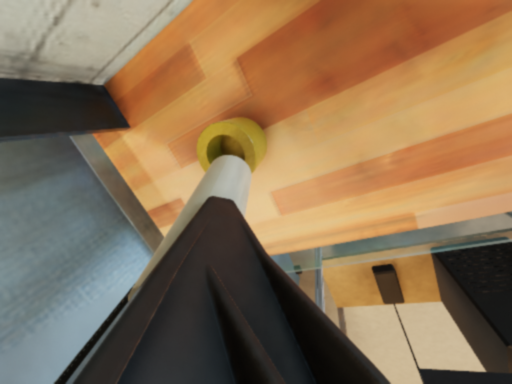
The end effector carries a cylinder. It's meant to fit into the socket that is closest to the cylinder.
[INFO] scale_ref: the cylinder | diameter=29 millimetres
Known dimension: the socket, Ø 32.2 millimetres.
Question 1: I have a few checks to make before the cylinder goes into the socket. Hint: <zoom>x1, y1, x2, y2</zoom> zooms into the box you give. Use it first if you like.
<zoom>180, 90, 300, 210</zoom>
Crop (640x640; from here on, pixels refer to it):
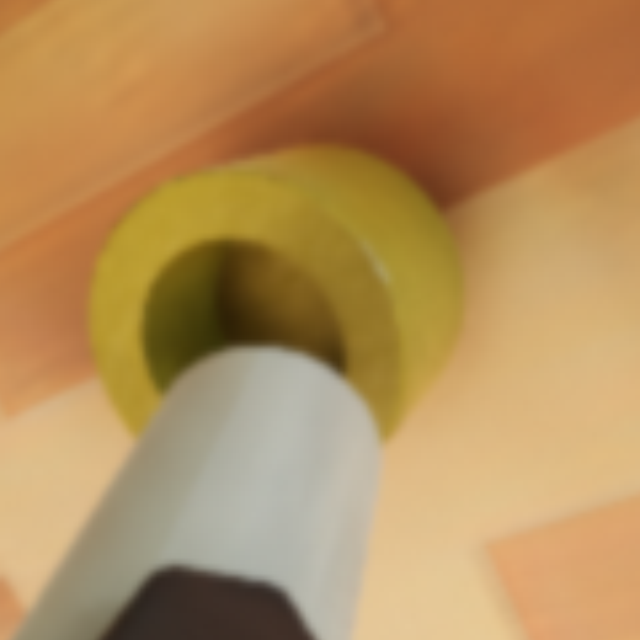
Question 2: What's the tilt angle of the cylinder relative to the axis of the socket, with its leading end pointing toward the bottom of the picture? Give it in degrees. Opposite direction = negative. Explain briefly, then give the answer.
Leading end at (268, 453)
20 mm back along its center line: (237, 534)
If it were straight, that would be at (201, 515)
The difference has a component of 17.9 px toward the bottom of the picture
At about 8.25 px/mm, that's 17.9 / 8.25 = 2.2 mm
Its back end leans asin(2.2 / 20) = 6° that way, so its leading end points toward the top of the picture
So: -6
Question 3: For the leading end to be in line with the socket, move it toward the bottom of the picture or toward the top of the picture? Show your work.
Leading end at (268, 453), socket at (240, 350)
Gap along the axis ≈ 23.4 mm
Pushed straight in, it lands at (327, 399)
Its miss has a component of 43.1 px toward the bottom of the picture
Scale that way ≈ 6.62 px/mm
Offset = 43.1 / 6.62 = 6.5 mm
So: Up
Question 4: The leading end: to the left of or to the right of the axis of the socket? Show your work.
Leading end at (268, 453), socket at (240, 350)
Gap along the axis ≈ 23.4 mm
Pushed straight in, it lands at (327, 399)
Its miss has a component of 84.5 px right
Scale that way ≈ 6.4 px/mm
Offset = 84.5 / 6.4 = 13.2 mm
So: Right
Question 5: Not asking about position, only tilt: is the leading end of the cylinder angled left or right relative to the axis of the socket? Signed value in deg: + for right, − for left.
-11
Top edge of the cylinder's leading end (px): (259, 345)
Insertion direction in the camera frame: [0.26, -0.42, 0.87]
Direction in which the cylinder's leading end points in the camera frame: [0.06, -0.53, 0.85]
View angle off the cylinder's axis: 29°
